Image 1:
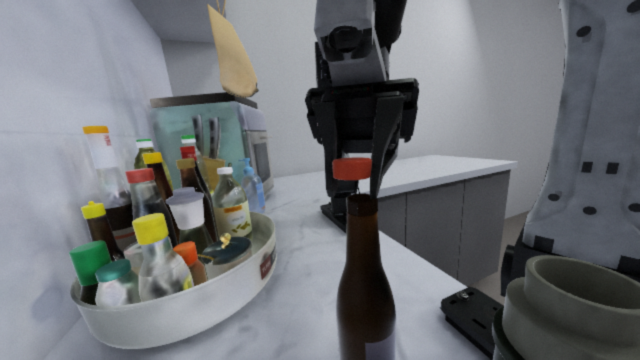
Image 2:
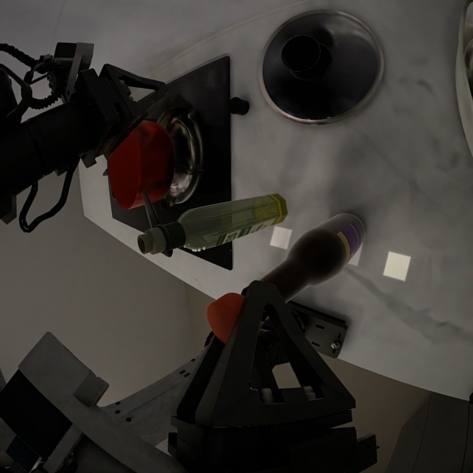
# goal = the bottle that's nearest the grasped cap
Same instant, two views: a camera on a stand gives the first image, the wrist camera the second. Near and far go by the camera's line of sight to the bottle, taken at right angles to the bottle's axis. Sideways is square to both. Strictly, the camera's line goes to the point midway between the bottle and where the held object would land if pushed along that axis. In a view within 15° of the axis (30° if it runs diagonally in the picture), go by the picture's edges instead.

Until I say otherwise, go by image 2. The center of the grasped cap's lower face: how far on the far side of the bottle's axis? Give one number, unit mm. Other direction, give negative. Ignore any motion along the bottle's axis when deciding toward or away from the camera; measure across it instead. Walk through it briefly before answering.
Image 2: leading end at (241, 314), bottle at (253, 305)
Image 1: leading end at (352, 176), bottle at (361, 197)
Let g be the gap along the axis, d the offset away from image 2's camera, and s the offset downward in image 2
s ≈ 0.2 mm
In image 2 it looks 8.8 mm out along the axis: 0.76 g + 0.65 d = 8.8
In image 1 it looks -6.7 mm across the axis (right is positive): 0.99 d + 0.14 s = -6.7
Solving: g = 17.4 mm, d = -6.8 mm
Answer: -6.8
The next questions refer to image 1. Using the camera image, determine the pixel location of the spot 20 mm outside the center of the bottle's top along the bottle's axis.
(360, 173)
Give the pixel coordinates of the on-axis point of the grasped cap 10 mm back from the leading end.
(351, 164)
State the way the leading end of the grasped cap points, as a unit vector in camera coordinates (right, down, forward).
[0.06, 0.98, 0.19]
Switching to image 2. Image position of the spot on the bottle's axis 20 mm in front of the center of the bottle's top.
(232, 320)
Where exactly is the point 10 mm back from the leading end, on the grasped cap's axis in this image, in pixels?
(229, 323)
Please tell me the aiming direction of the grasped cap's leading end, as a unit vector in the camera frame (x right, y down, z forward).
[0.66, -0.28, 0.70]
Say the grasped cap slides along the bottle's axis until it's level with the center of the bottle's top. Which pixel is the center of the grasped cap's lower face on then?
(259, 301)
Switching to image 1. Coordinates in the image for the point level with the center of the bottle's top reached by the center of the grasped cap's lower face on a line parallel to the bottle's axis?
(353, 197)
